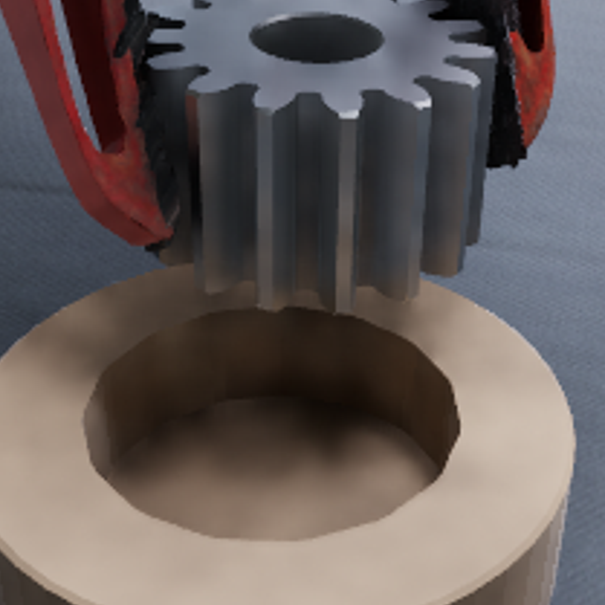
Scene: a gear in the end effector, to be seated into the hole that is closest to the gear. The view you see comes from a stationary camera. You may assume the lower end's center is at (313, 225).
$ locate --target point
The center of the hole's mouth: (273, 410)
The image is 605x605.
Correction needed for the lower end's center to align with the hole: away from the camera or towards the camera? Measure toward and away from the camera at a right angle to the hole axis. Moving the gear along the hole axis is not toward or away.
towards
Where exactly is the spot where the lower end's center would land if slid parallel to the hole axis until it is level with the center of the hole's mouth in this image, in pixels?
(313, 305)
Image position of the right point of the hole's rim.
(460, 409)
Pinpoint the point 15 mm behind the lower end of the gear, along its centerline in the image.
(315, 117)
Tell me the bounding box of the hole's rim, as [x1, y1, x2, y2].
[84, 305, 458, 540]
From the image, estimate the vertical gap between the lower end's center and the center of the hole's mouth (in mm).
12
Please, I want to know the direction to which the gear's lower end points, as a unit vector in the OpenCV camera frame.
[-0.05, 0.82, 0.57]
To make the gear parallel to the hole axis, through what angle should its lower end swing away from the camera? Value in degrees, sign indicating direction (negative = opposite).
1
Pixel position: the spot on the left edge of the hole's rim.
(83, 412)
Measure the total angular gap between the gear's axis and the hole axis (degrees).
1
